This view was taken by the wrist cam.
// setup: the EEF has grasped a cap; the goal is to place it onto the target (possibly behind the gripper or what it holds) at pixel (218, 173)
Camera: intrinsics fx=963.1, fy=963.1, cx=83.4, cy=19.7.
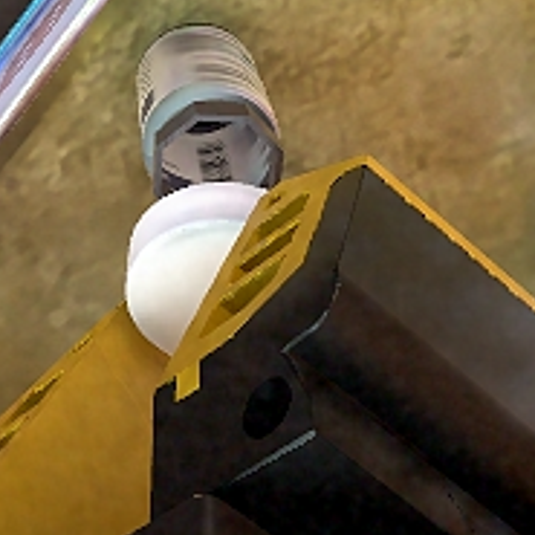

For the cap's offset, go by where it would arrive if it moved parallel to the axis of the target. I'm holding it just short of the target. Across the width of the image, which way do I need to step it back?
To the right.
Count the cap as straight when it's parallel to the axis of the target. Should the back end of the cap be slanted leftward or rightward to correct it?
It should be slanted rightward.
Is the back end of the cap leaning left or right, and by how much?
Left, 7°
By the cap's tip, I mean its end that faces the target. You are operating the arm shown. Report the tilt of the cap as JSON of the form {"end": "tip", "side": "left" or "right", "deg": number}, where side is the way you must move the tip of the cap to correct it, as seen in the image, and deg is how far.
{"end": "tip", "side": "left", "deg": 7}
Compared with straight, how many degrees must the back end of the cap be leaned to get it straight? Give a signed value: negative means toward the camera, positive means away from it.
-8°
